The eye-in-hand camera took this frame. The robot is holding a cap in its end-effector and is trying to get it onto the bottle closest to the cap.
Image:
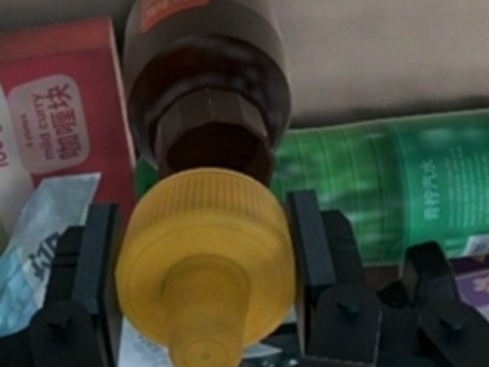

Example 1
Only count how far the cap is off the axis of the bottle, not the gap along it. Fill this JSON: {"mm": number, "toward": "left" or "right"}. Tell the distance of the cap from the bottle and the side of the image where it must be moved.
{"mm": 5.6, "toward": "right"}
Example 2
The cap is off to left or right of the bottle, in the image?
Left
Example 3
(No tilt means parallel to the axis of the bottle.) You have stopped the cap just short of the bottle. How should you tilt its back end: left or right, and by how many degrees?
Right, 4°
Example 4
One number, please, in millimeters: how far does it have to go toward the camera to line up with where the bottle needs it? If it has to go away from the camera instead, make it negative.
-12.5 mm
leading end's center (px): x=208, y=233
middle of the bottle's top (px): x=217, y=169
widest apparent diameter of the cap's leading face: 158 px
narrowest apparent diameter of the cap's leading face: 129 px
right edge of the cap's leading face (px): x=286, y=222
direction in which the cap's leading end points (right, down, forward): [-0.02, -0.53, 0.85]
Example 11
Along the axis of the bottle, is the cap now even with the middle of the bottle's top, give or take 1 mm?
no
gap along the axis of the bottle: 49.6 mm
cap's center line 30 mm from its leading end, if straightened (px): x=221, y=313
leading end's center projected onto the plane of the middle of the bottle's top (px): x=191, y=136
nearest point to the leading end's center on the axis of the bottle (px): x=238, y=269
